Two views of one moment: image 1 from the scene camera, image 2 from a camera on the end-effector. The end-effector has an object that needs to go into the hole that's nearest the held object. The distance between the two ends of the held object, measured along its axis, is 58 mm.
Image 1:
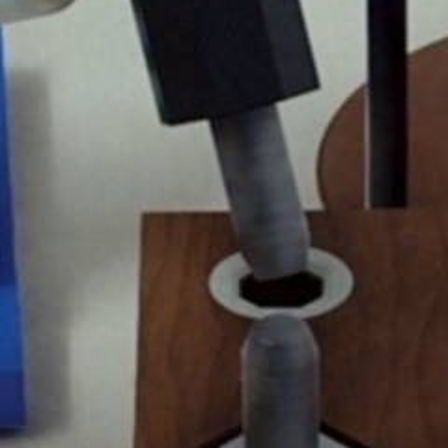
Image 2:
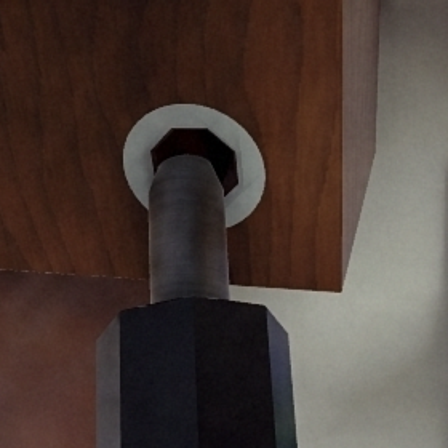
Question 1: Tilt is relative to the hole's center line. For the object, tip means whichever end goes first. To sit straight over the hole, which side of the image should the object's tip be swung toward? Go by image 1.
Left
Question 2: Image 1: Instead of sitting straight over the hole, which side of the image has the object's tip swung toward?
Right
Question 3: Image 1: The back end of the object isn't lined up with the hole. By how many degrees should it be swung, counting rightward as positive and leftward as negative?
+12.9°
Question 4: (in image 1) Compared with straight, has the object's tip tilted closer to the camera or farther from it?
Closer to the camera.
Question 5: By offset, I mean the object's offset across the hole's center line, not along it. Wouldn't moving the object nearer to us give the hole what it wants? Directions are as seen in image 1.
No
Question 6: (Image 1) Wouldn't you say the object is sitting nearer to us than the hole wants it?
Yes
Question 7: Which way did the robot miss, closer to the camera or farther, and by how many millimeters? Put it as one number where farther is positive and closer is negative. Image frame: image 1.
-1.9 mm
